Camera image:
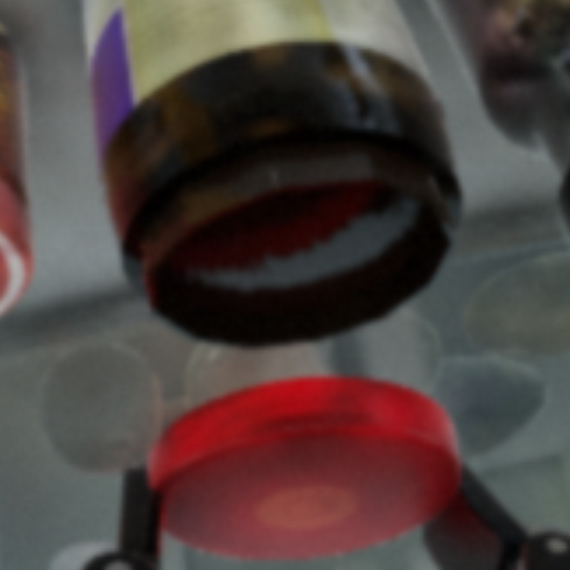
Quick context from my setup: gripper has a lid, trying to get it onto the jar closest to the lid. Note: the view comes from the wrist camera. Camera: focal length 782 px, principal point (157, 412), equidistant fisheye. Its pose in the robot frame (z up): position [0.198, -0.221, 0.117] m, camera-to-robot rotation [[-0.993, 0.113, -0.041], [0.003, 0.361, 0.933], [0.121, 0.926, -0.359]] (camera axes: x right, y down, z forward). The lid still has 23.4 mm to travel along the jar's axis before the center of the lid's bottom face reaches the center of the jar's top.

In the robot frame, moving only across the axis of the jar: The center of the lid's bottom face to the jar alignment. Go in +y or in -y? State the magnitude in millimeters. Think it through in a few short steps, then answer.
Move right ≈ 7.4 mm, along [-0.97, -0.25, 0.00]
Move away from the camera ≈ -33.2 mm, along [-0.25, 0.97, 0.00]
y: 7.4 × -0.25 + -33.2 × 0.97 = -34.1 mm
Final answer: 34.1 mm -y
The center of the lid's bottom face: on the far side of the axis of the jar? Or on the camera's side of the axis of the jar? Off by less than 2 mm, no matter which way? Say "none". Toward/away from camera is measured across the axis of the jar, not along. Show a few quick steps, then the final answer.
Leading end at (302, 459), jar at (303, 277)
Gap along the axis ≈ 23.4 mm
Pushed straight on, it lands at (282, 358)
Its miss has a component of 73.3 px away from the camera
Scale that way ≈ 2.21 px/mm
Offset = 73.3 / 2.21 = 33.2 mm
Final answer: far side
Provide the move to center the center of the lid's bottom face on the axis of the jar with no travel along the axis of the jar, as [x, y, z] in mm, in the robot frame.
[1.0, -34.0, 0.0]
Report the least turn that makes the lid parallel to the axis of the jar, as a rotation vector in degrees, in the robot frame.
[-10, -6, 0]
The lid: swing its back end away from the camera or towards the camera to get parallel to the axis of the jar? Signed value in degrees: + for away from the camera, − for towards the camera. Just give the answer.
11
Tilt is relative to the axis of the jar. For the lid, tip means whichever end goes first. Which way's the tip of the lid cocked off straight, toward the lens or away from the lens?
Away
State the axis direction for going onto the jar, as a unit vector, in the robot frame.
[0.00, 0.00, -1.00]
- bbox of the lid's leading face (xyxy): [148, 374, 453, 520]
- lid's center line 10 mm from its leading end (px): (307, 504)
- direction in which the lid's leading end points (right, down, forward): [-0.01, -0.86, 0.51]
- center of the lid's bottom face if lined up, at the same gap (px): (330, 398)
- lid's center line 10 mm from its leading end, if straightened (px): (310, 506)
